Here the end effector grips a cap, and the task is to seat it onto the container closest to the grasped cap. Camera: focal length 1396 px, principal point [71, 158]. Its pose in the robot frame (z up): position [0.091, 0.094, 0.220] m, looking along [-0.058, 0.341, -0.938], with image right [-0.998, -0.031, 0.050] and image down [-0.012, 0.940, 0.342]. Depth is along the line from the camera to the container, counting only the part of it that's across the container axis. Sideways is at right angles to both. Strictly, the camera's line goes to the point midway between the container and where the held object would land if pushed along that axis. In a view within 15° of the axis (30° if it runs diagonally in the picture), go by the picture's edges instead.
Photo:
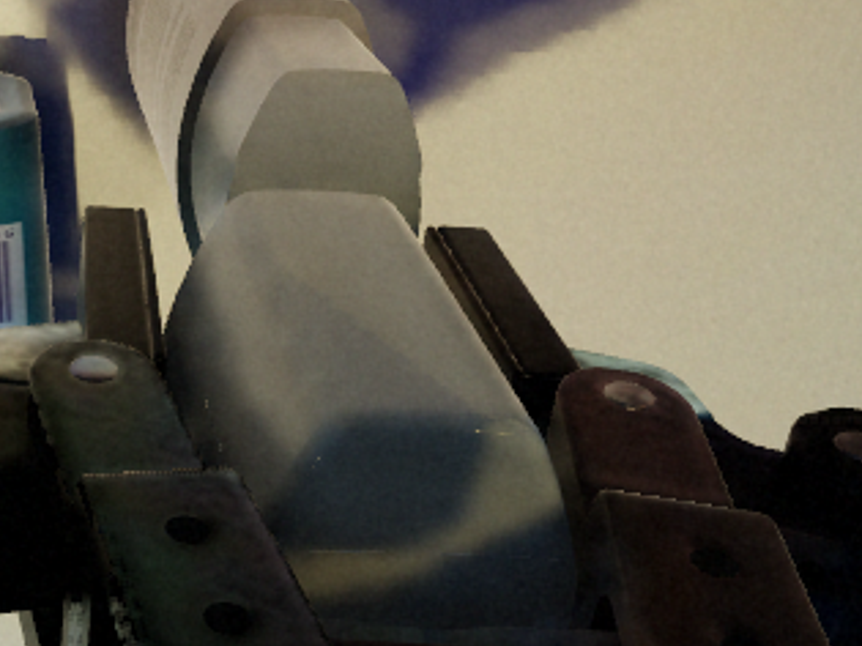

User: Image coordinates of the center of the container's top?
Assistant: [322, 225]
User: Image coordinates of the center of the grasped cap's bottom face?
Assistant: [288, 385]
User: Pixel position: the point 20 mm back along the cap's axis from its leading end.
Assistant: [328, 496]
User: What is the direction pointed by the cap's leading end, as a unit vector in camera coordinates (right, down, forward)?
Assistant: [-0.04, -0.36, 0.93]
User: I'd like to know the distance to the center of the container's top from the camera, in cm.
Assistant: 17.4 cm
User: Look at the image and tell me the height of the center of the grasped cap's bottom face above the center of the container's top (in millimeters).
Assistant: 25.9
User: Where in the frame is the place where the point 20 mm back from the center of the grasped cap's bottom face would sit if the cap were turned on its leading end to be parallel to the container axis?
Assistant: [330, 491]
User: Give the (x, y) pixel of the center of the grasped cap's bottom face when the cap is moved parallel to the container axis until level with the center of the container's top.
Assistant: [247, 282]
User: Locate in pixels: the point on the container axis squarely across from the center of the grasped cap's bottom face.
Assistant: [375, 320]
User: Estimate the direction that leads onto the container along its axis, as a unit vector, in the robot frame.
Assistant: [0.00, 0.00, -1.00]
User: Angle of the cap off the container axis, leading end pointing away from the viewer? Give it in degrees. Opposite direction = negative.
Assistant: -1
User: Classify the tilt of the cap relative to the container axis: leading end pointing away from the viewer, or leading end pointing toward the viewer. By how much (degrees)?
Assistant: 1° toward
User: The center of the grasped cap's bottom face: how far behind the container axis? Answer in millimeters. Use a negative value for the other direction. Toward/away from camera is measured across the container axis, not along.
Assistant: 2.8
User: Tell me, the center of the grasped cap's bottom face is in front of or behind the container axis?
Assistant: Behind
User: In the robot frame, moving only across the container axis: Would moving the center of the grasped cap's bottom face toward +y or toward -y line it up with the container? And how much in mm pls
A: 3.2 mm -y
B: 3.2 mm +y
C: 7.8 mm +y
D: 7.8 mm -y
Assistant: D
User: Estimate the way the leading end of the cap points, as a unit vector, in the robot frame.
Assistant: [-0.01, -0.02, -1.00]
